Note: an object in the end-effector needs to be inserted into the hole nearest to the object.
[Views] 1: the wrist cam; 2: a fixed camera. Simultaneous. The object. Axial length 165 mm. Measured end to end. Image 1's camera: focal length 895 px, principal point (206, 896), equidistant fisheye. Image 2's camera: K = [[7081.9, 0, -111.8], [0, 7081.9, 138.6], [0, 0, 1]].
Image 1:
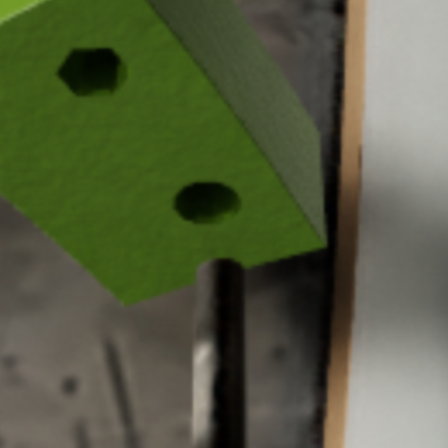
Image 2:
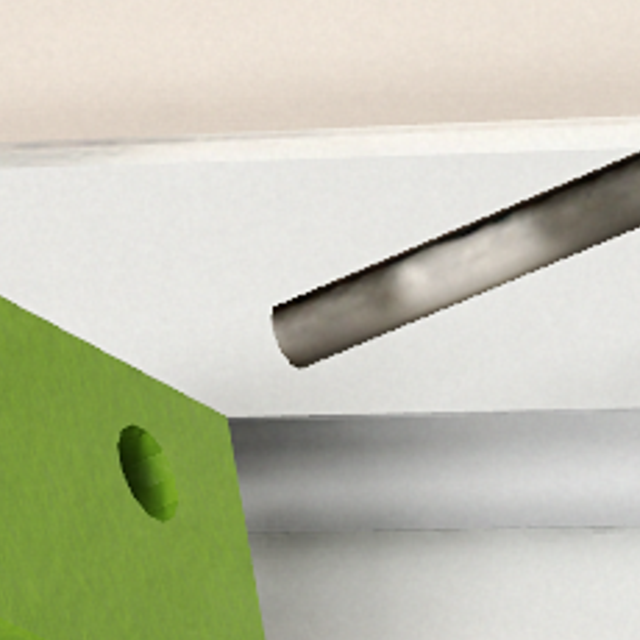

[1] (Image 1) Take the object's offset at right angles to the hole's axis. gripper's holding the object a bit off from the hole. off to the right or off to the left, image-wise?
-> to the right

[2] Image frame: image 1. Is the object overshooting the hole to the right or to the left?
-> right

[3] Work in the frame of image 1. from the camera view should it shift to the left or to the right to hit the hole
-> to the left

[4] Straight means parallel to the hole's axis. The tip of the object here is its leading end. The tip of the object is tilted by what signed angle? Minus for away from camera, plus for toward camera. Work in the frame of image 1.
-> +2°

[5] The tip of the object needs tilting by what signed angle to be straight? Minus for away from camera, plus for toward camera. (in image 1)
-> -2°

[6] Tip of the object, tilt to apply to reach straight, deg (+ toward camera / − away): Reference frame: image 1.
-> -2°

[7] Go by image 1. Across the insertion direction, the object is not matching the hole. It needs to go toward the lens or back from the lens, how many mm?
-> Back from the lens, 6.3 mm.
